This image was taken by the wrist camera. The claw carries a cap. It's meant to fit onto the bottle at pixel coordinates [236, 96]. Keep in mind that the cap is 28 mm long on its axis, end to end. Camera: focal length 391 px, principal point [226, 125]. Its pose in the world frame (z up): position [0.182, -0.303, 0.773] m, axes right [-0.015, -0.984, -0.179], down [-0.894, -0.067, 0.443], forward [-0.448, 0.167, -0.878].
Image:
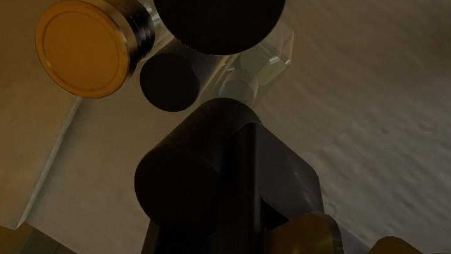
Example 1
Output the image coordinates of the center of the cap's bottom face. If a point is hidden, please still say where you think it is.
[226, 135]
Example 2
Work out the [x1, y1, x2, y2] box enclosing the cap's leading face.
[189, 97, 265, 170]
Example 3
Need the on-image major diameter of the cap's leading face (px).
79
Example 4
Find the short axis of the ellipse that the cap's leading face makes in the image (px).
69
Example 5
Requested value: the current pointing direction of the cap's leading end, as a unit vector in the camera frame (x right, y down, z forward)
[0.31, -0.37, 0.88]
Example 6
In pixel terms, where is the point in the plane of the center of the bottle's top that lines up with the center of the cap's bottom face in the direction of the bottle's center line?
[248, 77]
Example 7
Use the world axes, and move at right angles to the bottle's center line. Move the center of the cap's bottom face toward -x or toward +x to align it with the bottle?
-x
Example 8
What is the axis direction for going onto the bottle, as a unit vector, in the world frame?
[0.00, 0.00, -1.00]
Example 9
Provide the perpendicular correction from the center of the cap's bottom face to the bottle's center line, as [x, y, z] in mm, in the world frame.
[-7.2, 4.2, 0.0]
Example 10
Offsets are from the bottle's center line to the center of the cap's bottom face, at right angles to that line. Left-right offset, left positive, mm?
-1.4 mm
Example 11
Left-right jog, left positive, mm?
1.4 mm
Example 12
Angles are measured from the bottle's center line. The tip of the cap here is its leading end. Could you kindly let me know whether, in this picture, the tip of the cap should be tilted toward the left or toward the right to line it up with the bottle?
The tip should be tilted toward the left.
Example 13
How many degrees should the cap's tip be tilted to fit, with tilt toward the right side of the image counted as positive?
-8°
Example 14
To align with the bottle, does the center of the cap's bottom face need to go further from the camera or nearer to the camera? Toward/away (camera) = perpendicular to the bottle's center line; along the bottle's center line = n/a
Further
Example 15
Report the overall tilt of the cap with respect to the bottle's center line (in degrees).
8
